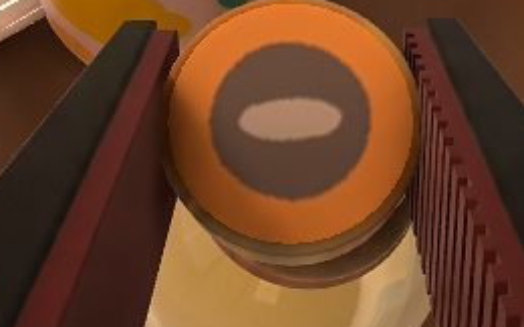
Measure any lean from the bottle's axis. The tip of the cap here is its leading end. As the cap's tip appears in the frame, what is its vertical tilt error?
Tip tilted up
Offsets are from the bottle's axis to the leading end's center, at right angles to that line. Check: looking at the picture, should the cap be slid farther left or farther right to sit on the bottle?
Farther right
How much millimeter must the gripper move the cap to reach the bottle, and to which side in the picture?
4.2 mm to the right
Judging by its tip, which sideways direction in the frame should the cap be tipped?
Left
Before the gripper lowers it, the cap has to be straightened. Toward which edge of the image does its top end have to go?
Right
